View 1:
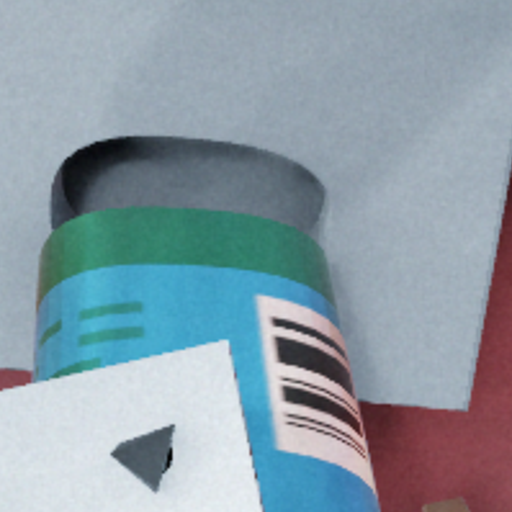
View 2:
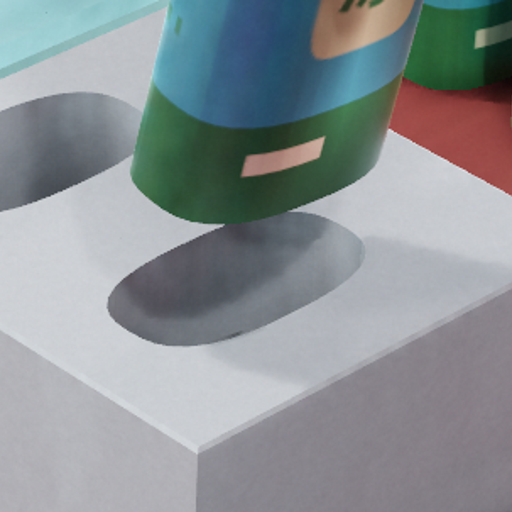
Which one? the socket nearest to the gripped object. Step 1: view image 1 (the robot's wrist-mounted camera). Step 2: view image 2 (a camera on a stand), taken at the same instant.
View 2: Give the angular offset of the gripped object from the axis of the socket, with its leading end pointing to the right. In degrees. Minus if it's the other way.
-10
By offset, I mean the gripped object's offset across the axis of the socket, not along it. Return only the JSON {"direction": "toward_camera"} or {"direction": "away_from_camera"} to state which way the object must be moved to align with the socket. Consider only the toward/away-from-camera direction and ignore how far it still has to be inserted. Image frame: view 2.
{"direction": "away_from_camera"}
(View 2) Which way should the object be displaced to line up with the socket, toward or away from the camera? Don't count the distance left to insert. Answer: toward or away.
away
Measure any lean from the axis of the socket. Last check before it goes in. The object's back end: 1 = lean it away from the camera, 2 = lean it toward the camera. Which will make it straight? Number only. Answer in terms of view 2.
1
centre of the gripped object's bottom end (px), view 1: (185, 281)
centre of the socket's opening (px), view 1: (190, 216)
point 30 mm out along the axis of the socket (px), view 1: (183, 287)
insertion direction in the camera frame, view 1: [0.01, -0.53, 0.85]
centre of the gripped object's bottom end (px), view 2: (257, 159)
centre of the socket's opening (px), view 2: (237, 277)
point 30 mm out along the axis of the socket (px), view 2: (245, 84)
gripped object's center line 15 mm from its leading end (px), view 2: (281, 66)
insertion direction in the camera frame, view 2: [-0.05, 0.82, 0.57]
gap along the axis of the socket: 19.7 mm
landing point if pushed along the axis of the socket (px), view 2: (252, 285)
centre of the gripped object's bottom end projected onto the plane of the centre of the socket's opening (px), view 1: (189, 235)
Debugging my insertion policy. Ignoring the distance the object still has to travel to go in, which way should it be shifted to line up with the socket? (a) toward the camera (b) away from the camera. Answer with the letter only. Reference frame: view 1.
a
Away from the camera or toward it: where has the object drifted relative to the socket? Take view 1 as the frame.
Away from it
